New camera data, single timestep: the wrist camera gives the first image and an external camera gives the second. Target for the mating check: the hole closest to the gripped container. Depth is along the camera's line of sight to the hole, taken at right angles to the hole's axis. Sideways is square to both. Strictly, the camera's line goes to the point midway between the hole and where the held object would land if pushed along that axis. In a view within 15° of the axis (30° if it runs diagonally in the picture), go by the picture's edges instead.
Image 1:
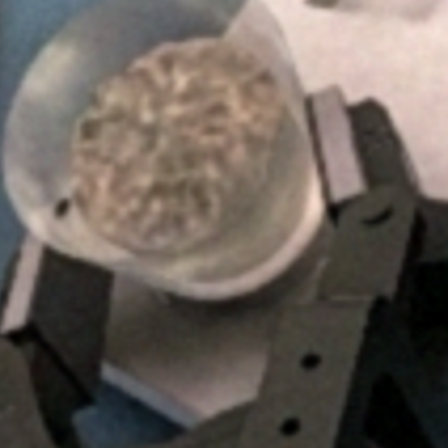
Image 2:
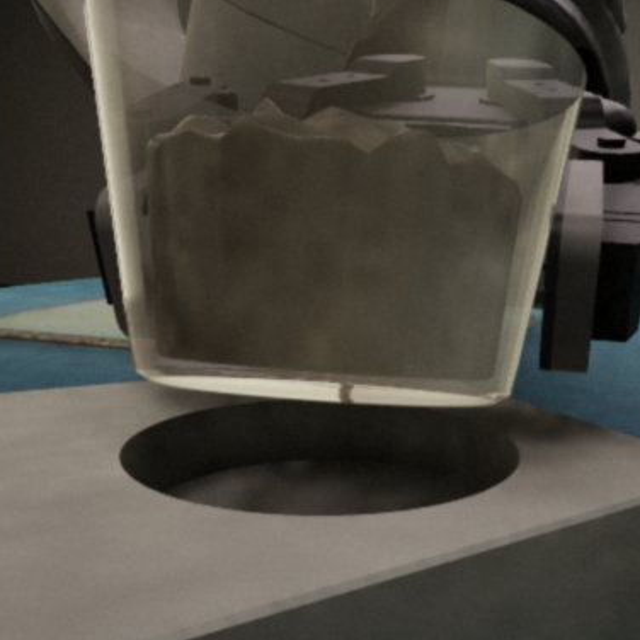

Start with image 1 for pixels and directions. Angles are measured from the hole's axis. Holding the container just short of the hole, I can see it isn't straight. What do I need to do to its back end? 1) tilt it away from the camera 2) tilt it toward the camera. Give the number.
1
